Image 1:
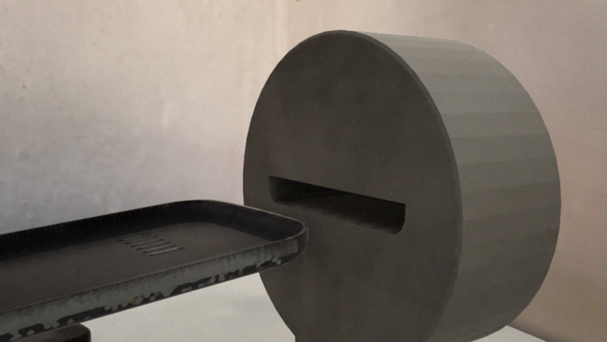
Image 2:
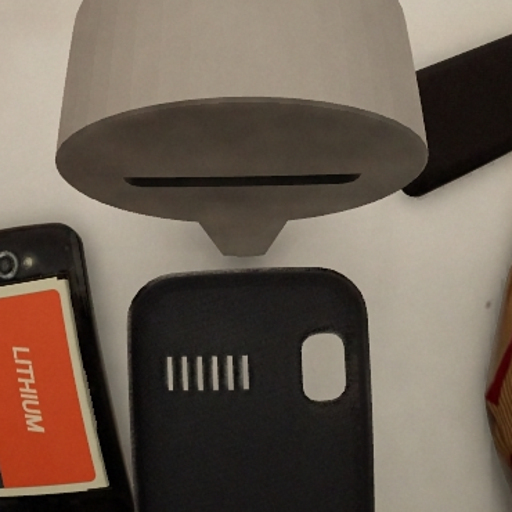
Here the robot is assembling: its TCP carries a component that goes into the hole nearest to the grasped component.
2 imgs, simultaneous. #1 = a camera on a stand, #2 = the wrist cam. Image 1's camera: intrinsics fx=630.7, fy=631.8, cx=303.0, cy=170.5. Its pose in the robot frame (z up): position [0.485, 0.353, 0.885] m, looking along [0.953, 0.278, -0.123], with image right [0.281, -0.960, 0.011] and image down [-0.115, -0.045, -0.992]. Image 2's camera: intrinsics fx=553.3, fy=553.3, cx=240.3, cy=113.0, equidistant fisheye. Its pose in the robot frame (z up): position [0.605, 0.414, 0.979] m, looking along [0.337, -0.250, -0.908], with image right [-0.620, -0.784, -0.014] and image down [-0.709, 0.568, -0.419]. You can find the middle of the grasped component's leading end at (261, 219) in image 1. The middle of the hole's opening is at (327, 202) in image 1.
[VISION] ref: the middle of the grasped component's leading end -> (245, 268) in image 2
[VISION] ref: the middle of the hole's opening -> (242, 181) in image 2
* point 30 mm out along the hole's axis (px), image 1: (222, 214)
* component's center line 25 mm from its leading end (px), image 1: (161, 242)
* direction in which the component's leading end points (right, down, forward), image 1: [0.79, -0.15, 0.59]
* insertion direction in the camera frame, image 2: [-0.01, -0.91, 0.42]
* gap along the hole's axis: 19.9 mm
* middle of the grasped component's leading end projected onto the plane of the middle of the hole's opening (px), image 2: (243, 184)
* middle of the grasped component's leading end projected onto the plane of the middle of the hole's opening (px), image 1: (328, 211)

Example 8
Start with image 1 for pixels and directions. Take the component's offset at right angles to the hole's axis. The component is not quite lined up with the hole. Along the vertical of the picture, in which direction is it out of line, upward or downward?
Downward

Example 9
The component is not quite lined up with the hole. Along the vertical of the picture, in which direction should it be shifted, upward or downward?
Upward

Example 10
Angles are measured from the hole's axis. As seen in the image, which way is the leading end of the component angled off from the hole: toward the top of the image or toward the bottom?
top

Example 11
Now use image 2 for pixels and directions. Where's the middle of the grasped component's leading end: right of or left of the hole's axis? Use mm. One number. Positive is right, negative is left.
0.4

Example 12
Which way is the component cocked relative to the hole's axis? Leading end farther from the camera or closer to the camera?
closer

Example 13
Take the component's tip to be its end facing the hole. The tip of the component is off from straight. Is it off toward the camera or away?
toward
